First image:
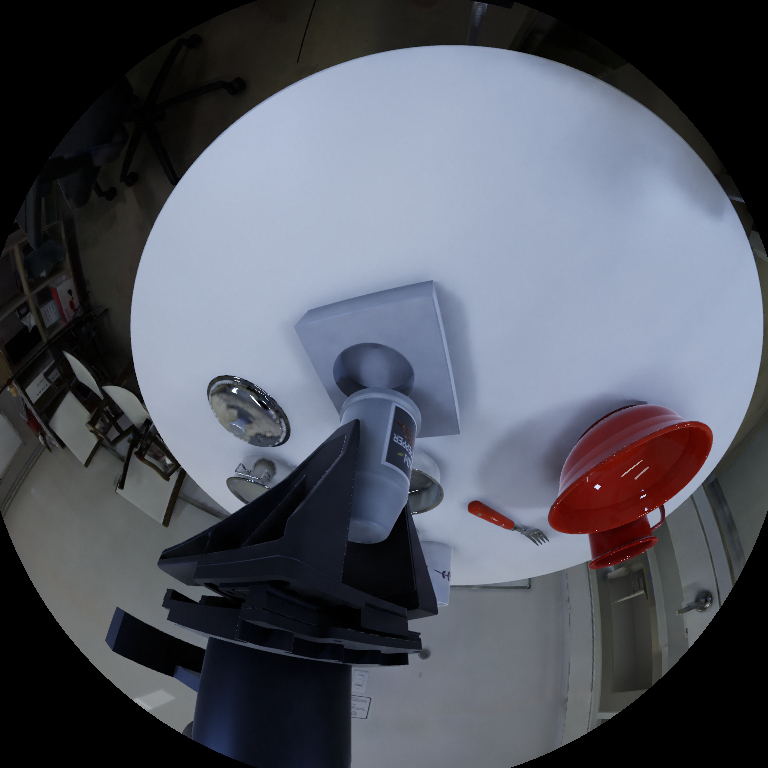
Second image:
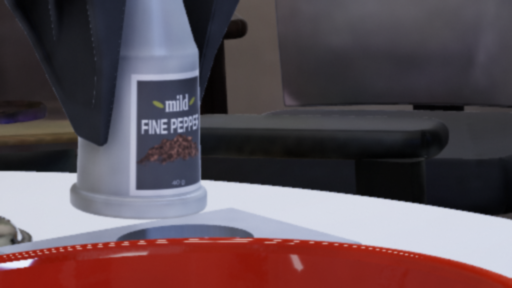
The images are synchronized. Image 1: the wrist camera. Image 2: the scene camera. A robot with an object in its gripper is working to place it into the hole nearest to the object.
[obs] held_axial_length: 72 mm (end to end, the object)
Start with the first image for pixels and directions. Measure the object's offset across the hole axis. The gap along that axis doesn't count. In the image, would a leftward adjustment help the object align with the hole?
Yes
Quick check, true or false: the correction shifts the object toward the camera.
True
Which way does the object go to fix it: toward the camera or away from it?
Toward the camera, 15.4 mm.
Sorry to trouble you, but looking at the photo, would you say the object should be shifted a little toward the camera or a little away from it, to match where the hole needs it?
toward
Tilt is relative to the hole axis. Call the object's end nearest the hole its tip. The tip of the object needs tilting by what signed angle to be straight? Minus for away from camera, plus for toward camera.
+4°
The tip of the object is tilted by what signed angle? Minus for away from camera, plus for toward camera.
-4°
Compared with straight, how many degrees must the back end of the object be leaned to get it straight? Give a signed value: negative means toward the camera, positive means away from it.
+4°
